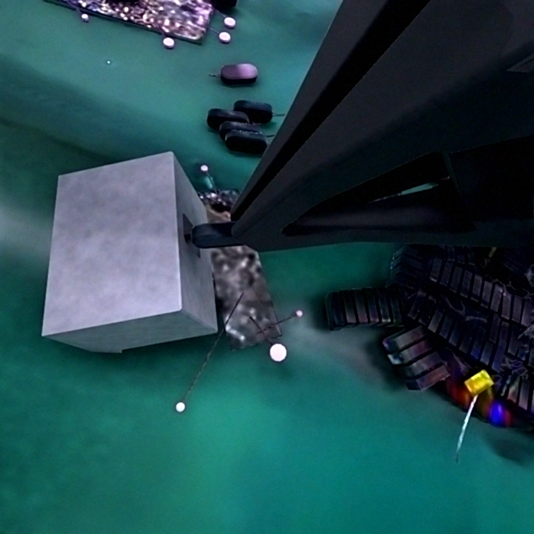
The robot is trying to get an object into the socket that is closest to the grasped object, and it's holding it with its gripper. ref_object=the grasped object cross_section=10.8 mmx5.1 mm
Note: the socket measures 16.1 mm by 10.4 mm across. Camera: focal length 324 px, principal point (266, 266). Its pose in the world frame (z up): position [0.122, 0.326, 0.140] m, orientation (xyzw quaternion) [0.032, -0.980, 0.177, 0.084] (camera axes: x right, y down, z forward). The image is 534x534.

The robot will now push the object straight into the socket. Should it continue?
No. Tilt the object's tail end 7 degrees up in the image and 9 degrees toward the camera, pivoting on its leading end. Turn it 5 degrees clockwise, as seen from its tail end. Shift the object 3 mm away from the camera. Then push it straight in.
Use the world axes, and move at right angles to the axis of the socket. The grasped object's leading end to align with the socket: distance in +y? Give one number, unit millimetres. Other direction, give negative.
-1
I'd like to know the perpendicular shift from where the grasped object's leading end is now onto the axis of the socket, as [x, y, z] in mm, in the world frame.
[-0.4, -1.5, -2.1]
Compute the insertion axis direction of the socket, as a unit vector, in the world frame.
[0.94, 0.19, -0.30]
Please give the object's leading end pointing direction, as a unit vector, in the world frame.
[0.98, 0.16, -0.10]
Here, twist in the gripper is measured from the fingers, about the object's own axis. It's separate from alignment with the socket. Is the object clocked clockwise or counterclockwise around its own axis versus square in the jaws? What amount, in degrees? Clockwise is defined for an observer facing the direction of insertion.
11 degrees counterclockwise
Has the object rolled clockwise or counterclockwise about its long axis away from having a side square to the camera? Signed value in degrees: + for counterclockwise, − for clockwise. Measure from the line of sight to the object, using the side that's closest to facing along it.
-23
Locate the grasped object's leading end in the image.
(191, 237)
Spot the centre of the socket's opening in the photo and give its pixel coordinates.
(192, 236)
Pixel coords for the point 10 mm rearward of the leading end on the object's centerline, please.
(222, 235)
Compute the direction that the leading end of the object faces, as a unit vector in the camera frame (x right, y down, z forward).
[-0.99, 0.09, -0.11]
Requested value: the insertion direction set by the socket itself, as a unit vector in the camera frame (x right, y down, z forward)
[-0.98, 0.19, 0.06]
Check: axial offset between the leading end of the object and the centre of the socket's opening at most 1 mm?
Yes
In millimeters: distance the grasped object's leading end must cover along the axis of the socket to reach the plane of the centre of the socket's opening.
0 mm
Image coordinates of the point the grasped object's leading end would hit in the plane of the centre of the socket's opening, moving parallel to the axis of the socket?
(190, 237)
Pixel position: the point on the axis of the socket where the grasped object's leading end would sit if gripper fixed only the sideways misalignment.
(193, 236)
